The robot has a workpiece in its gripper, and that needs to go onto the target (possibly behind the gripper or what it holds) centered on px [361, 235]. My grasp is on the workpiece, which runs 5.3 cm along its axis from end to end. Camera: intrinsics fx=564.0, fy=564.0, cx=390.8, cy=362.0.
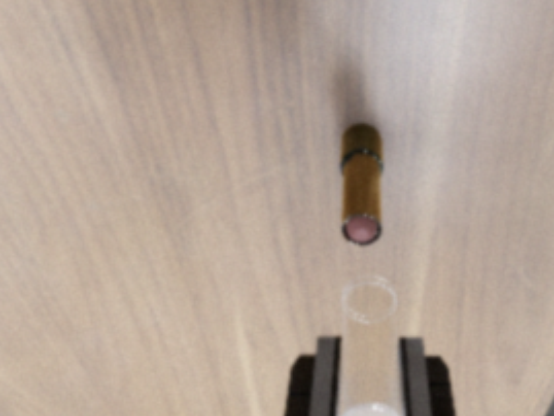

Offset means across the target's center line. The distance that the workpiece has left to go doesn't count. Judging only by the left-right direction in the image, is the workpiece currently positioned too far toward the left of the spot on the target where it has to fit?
No
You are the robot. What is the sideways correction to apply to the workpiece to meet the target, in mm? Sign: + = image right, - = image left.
-2 mm
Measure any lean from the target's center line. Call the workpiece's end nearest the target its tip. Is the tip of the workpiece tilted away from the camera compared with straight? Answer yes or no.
yes
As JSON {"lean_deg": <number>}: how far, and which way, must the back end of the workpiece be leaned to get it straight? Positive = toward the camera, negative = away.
{"lean_deg": -4}
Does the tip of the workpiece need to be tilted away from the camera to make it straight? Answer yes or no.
no
